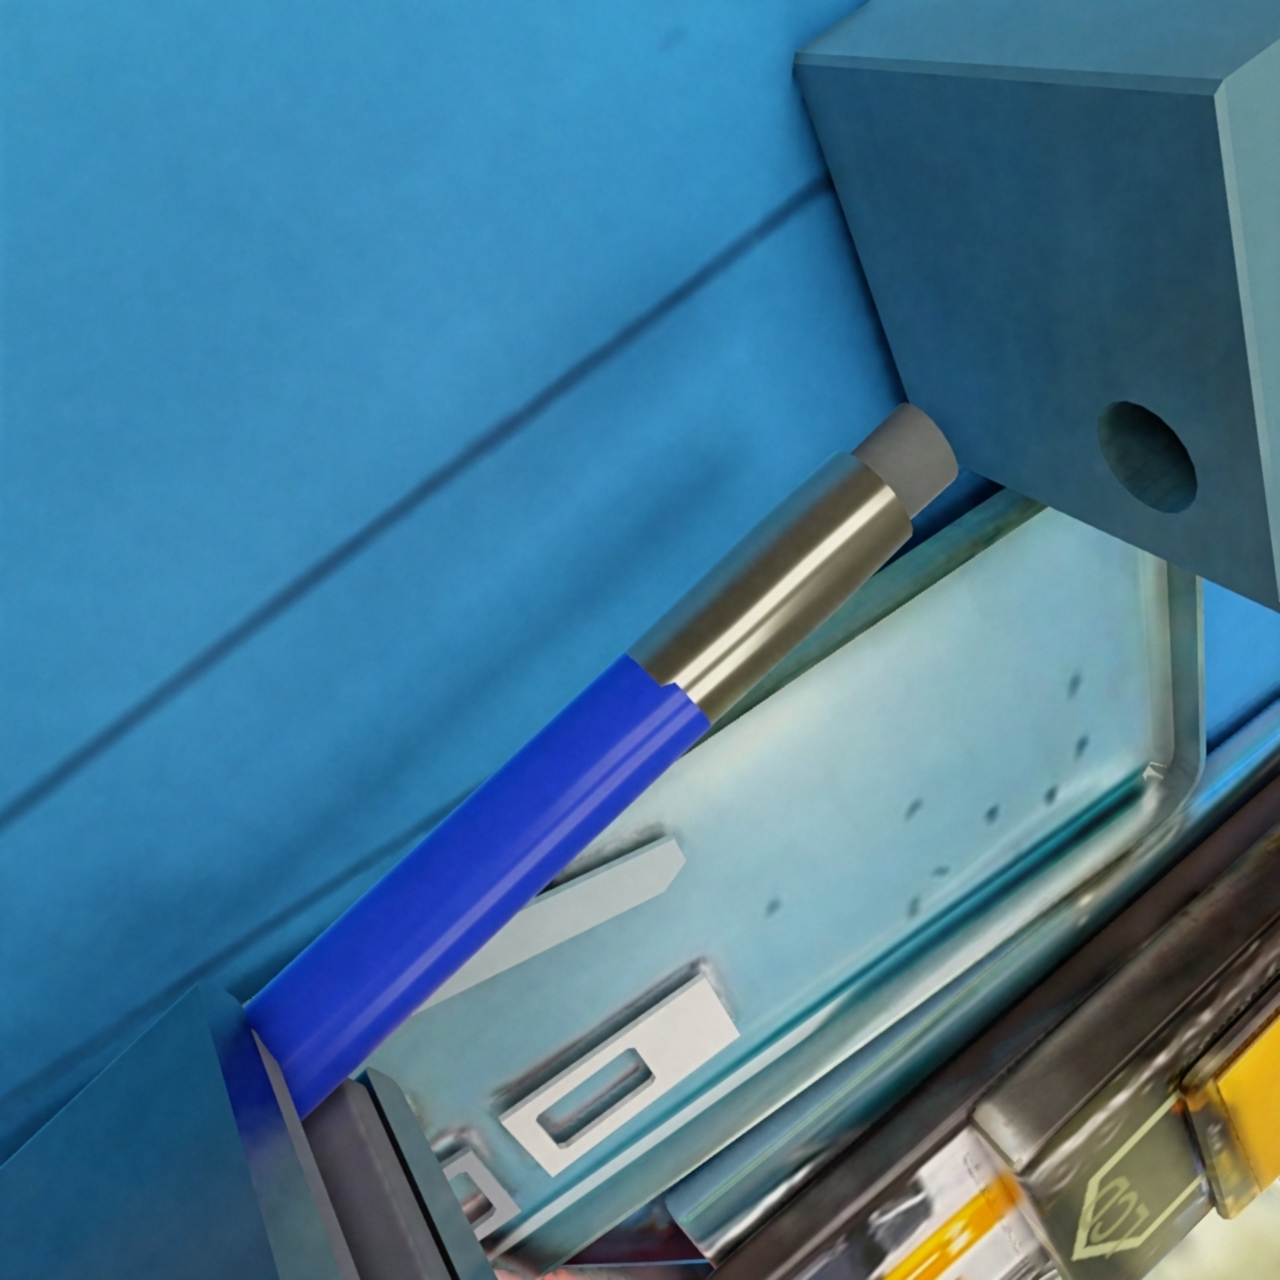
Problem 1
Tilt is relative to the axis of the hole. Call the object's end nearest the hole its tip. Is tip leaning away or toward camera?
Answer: toward
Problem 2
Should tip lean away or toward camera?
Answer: away
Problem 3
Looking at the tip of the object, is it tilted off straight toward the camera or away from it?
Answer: Toward
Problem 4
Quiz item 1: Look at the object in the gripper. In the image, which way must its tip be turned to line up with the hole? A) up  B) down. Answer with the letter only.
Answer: B
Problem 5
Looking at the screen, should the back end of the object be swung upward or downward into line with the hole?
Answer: upward
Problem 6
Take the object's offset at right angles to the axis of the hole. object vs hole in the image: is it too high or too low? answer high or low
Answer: high
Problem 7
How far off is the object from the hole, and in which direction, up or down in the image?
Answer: 11.2 mm up
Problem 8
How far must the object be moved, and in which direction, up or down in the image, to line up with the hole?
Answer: 11.2 mm down
